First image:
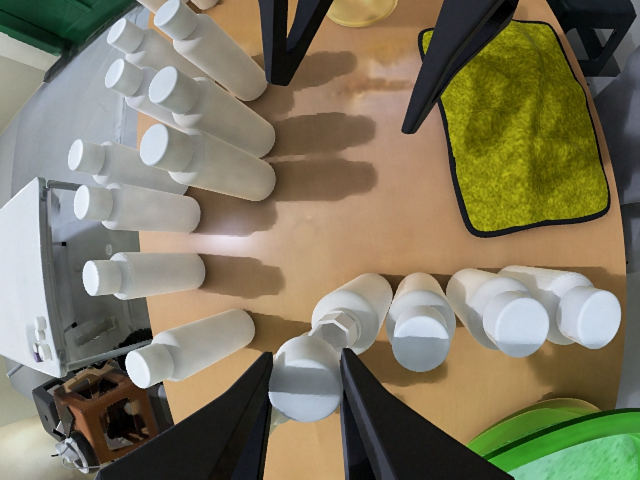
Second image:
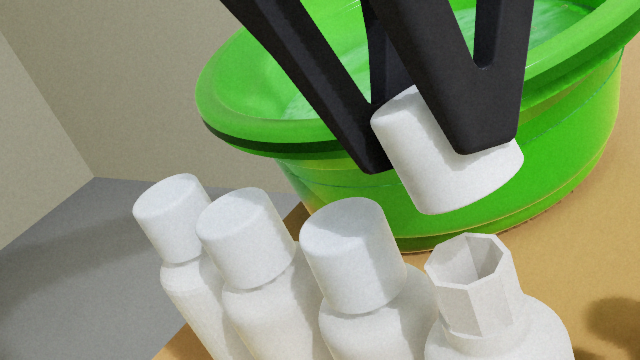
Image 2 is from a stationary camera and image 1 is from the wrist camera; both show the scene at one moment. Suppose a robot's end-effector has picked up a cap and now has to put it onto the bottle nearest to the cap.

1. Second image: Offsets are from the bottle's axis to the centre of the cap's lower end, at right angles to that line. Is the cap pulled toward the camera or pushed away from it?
pushed
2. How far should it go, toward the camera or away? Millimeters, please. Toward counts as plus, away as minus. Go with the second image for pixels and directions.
+0.9 mm
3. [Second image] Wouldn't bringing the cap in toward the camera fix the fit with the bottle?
Yes
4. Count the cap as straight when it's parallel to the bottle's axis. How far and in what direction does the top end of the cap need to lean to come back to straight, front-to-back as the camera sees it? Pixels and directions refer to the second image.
15° toward the camera
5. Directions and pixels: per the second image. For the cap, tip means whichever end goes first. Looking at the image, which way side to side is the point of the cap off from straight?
Right
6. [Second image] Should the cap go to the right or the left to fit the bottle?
It should go to the left.
